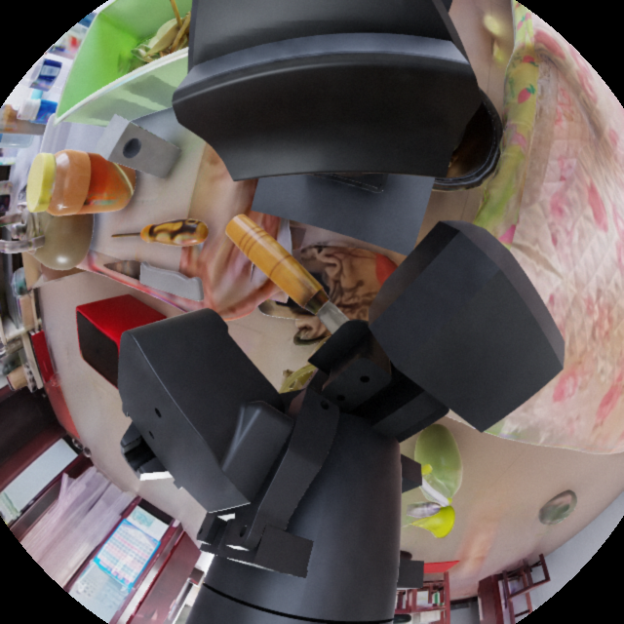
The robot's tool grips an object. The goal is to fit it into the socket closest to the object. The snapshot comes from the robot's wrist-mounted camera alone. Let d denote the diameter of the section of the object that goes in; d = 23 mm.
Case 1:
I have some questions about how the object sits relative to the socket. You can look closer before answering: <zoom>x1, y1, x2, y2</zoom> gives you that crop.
<zoom>40, 40, 370, 370</zoom>
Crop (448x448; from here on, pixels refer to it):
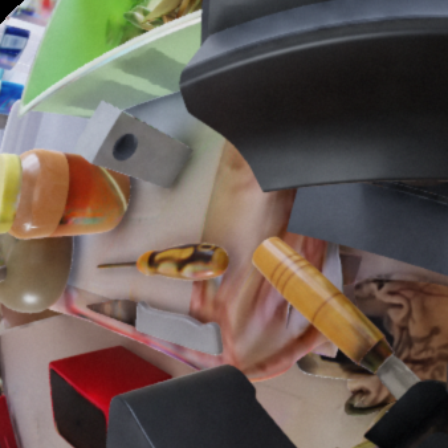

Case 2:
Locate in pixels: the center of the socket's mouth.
(125, 147)

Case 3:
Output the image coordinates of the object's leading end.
(266, 251)

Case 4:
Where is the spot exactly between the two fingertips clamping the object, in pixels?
(422, 405)

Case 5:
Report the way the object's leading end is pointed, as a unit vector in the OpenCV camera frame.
[-0.71, -0.69, 0.11]

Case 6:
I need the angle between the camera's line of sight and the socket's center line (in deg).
38°

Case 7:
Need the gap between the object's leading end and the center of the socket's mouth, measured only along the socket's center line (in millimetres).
167.0 mm

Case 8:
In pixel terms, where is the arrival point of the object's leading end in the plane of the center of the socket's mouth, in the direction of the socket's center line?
(121, 147)

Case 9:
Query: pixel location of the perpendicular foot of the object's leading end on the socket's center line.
(270, 250)

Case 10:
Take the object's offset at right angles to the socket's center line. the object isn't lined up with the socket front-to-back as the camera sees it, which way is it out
forward, toward the camera

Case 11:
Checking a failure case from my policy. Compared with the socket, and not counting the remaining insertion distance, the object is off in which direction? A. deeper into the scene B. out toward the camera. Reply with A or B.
B

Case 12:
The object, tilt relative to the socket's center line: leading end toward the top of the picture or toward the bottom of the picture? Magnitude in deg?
up, 5°

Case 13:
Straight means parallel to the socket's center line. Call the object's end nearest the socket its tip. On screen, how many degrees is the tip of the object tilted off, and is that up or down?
5°, up

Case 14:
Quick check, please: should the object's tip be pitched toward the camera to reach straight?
Yes
